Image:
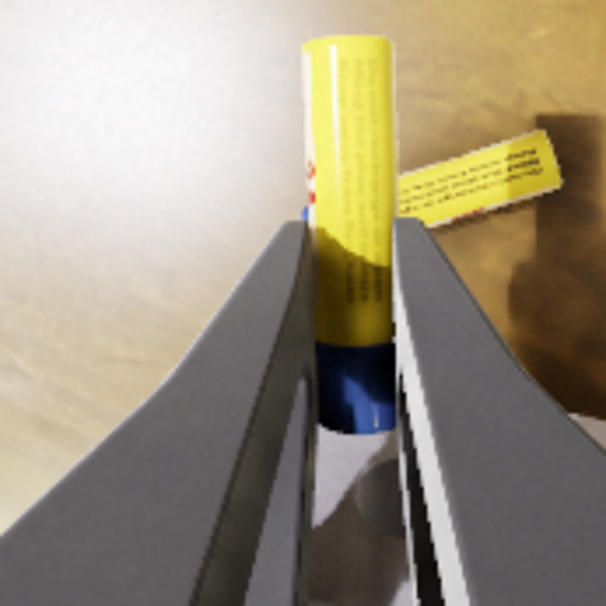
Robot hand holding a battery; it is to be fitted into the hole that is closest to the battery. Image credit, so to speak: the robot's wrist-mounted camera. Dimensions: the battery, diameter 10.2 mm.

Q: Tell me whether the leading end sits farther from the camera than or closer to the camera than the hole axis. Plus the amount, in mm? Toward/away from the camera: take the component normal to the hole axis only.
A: Closer, 0.7 mm

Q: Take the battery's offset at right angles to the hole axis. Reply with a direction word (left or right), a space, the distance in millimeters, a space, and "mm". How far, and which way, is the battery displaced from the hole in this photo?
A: left 5.6 mm

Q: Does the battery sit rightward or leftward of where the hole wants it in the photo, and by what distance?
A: Leftward, 5.6 mm

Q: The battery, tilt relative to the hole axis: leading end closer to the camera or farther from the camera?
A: Closer

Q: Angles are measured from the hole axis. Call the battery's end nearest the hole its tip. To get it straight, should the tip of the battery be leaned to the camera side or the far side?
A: Lean it 21.0° to the far side.

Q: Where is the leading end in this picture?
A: [361, 428]

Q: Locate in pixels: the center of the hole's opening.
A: [410, 496]

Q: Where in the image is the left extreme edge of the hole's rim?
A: [355, 495]

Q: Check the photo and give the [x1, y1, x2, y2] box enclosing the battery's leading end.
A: [317, 414, 405, 445]

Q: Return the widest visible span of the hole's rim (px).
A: 111 px

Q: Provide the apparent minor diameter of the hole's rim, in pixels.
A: 82 px

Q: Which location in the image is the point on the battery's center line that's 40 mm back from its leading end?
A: [349, 78]

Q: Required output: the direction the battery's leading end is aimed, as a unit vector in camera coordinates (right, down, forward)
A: [0.04, 1.00, 0.09]

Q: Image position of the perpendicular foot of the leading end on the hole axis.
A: [410, 424]

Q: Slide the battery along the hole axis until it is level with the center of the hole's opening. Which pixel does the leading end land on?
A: [364, 500]
